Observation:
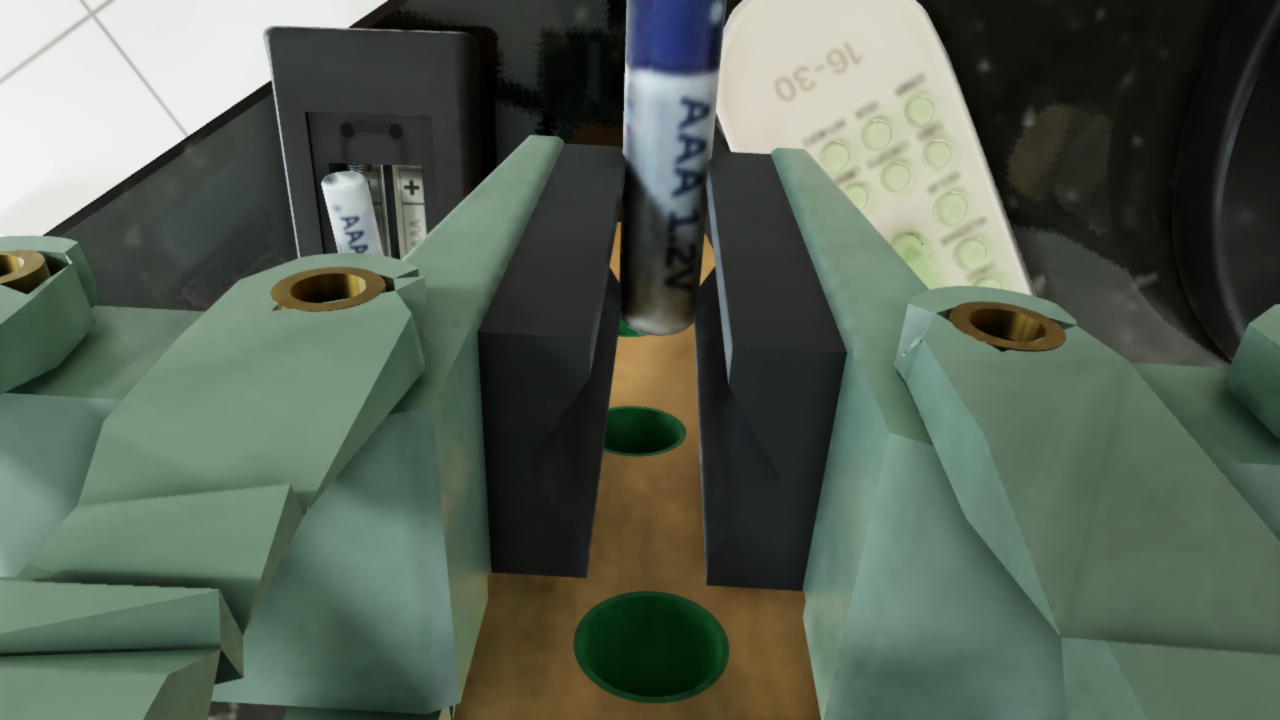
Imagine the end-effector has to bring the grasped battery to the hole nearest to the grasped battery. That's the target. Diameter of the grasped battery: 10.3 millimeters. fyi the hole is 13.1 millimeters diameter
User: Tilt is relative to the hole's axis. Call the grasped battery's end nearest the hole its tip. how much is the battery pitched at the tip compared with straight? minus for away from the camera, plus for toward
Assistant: -12.0°

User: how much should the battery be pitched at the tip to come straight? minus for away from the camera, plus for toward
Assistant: +12.0°

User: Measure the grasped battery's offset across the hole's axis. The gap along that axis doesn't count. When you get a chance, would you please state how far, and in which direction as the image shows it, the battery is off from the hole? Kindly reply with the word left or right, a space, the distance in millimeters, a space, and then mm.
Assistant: right 2.4 mm

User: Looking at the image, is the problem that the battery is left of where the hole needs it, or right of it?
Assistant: It's right of it.
